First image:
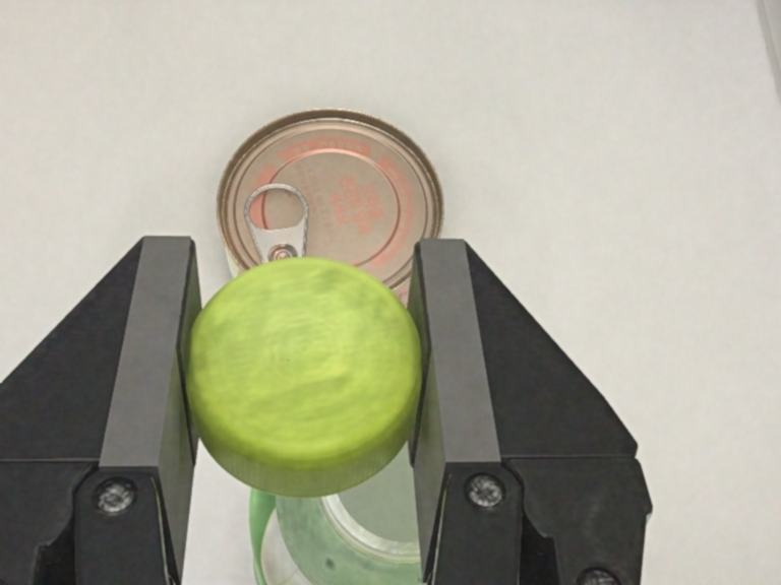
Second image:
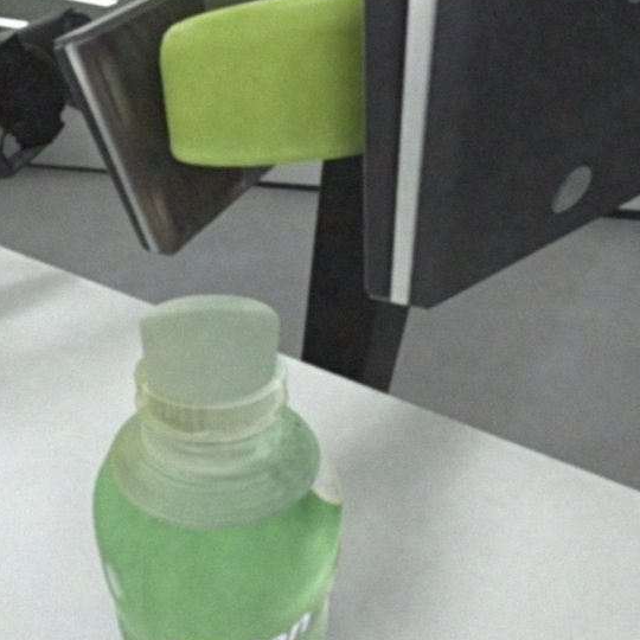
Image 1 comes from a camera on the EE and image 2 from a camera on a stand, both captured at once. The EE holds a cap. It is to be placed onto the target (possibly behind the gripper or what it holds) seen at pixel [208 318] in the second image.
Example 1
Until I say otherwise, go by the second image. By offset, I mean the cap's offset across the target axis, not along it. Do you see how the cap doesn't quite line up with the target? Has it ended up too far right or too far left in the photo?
It's ended up too far right.
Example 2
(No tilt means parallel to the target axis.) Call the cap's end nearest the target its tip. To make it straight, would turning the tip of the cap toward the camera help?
Yes
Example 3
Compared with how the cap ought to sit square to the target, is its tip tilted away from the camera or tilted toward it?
Away from the camera
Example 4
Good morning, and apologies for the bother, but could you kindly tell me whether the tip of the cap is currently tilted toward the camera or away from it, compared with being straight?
Away
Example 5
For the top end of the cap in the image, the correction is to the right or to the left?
right
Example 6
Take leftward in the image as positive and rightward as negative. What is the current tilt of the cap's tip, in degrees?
-5°
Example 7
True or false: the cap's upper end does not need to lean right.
false
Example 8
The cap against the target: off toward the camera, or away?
toward the camera
